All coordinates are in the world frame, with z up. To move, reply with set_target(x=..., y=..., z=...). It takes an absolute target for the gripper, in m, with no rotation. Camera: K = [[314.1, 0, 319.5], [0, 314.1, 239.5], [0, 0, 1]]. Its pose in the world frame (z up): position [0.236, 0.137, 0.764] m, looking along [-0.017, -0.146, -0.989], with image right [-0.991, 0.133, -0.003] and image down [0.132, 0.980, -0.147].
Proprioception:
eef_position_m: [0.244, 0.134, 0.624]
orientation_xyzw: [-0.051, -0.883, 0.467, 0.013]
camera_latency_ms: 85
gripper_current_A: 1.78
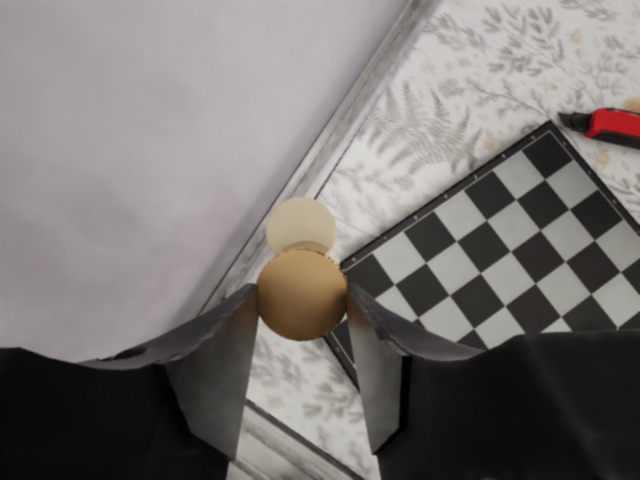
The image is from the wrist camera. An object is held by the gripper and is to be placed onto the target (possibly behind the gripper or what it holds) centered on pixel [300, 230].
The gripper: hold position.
set_target(x=0.244, y=0.134, z=0.624)
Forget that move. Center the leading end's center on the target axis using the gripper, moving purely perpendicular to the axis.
set_target(x=0.244, y=0.105, z=0.624)
